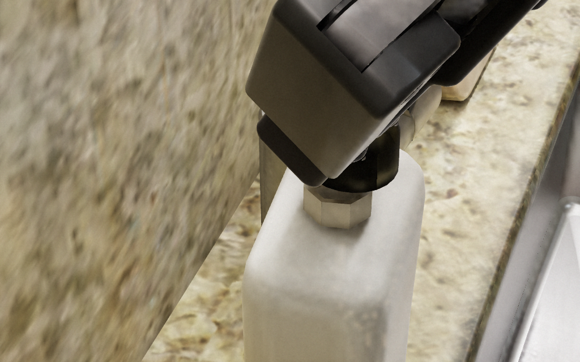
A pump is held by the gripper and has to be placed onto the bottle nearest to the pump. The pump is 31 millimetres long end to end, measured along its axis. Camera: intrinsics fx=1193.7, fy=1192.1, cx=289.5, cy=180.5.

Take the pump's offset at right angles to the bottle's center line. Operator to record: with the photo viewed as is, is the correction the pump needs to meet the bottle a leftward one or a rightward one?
Leftward
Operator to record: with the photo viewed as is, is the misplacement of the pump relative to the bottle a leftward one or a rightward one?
Rightward
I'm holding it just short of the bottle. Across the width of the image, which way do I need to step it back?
To the left.
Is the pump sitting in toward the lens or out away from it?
in
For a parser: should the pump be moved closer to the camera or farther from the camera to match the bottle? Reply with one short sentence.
It should be moved farther from the camera.
